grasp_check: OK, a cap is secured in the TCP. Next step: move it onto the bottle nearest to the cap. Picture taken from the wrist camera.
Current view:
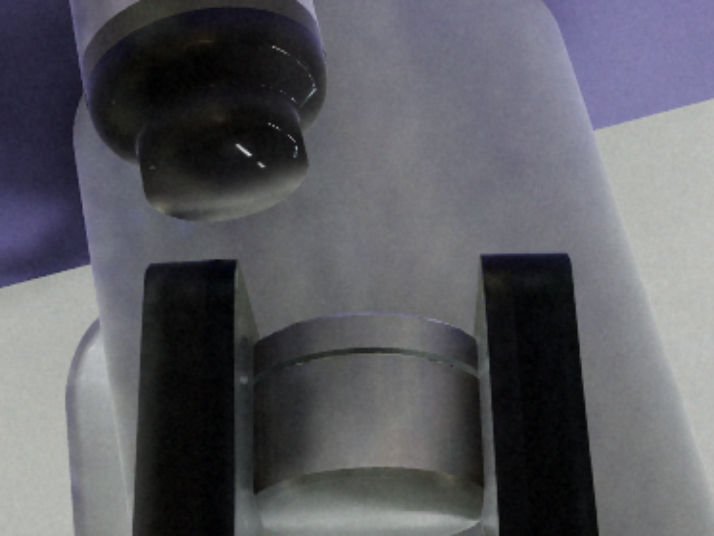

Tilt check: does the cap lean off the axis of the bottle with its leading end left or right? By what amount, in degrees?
10° right
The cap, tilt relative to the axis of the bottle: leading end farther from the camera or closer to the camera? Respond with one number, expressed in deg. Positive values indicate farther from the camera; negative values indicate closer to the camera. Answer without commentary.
0
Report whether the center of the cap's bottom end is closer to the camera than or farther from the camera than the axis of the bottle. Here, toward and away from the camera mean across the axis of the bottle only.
closer
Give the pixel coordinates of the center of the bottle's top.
[226, 177]
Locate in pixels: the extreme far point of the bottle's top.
[237, 218]
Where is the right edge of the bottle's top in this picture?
[308, 160]
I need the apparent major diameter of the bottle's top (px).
168
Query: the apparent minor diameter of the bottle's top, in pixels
88
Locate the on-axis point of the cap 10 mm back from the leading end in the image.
[368, 473]
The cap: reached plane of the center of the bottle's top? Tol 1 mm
no
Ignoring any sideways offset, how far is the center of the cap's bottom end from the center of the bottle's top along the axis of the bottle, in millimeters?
24.1 mm
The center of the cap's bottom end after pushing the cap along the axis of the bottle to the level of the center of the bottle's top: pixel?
[310, 135]
